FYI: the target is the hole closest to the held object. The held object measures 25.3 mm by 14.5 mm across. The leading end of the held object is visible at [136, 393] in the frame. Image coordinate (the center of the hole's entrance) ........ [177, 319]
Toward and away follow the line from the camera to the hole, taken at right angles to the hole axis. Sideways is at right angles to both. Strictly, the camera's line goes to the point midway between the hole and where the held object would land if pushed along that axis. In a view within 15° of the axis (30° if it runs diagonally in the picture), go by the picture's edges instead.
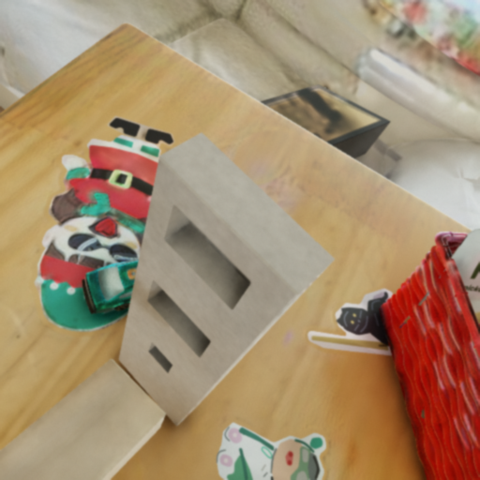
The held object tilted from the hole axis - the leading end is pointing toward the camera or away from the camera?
away
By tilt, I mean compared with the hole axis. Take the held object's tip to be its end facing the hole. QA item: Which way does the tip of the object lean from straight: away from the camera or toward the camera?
The tip leans 4.6° away from the camera.
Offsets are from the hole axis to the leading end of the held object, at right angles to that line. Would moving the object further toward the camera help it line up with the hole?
No
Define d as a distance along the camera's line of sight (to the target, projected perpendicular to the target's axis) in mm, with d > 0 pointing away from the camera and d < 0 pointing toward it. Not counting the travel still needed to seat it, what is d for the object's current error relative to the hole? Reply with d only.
-2.6
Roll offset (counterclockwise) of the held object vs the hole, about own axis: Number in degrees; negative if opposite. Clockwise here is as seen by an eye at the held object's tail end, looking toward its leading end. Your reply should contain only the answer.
5.1
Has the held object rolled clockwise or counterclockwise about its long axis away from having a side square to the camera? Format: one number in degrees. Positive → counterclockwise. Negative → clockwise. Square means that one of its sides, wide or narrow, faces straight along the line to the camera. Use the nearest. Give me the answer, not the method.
11.3
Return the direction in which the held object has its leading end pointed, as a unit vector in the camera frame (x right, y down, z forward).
[0.62, -0.50, 0.61]
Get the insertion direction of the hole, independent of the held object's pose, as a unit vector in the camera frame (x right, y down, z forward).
[0.66, -0.52, 0.54]
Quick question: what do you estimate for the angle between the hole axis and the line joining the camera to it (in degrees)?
69.4°
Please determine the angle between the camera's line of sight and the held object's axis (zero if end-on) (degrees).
73.6°
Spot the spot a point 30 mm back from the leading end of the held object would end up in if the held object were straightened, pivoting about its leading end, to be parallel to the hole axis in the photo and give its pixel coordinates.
[55, 464]
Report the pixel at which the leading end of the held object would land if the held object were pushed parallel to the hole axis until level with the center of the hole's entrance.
[196, 339]
